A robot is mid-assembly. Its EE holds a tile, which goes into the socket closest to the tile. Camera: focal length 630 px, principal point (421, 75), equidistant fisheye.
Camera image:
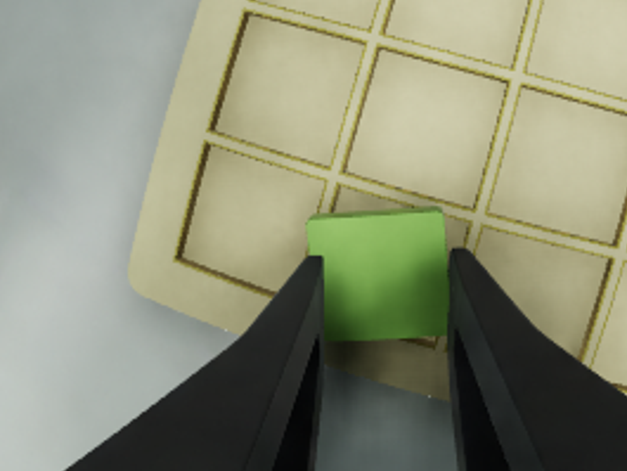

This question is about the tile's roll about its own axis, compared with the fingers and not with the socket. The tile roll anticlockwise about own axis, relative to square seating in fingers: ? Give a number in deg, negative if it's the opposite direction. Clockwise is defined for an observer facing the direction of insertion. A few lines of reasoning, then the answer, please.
Across its leading end, its midline runs from (316, 275) to (448, 267)
Square in the fingers, that would run from (315, 269) to (448, 274)
So it's rolled about 6° anticlockwise
Answer: 6
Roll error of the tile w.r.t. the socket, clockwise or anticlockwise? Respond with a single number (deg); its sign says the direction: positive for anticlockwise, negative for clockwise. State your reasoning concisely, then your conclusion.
Across its leading end, its midline runs from (316, 275) to (448, 267)
Matched to the socket, that would run from (317, 254) to (445, 288)
So it's rolled about 20° anticlockwise
Answer: 20
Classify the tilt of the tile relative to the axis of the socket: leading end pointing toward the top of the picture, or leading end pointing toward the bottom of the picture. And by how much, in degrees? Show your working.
Leading end at (381, 272)
10 mm back along its center line: (377, 293)
If it were straight, that would be at (374, 282)
The difference has a component of 11.3 px toward the bottom of the picture
At about 5.58 px/mm, that's 11.3 / 5.58 = 2.0 mm
Its back end leans asin(2.0 / 10) = 12° that way, so its leading end points toward the top of the picture
Answer: 12 degrees up
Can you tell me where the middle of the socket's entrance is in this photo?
(385, 267)
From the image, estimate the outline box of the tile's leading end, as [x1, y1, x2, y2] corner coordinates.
[308, 204, 452, 333]
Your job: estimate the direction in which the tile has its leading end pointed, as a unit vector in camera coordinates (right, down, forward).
[0.01, -0.07, 1.00]
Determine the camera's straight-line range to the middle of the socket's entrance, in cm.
12.4 cm
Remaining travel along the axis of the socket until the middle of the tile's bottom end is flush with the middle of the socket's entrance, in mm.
Can't tell exactly from nearly end-on: roughly 2 to 16 mm. A side view would help.
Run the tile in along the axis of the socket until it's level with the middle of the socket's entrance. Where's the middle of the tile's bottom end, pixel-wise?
(384, 268)
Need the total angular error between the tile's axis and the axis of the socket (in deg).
12
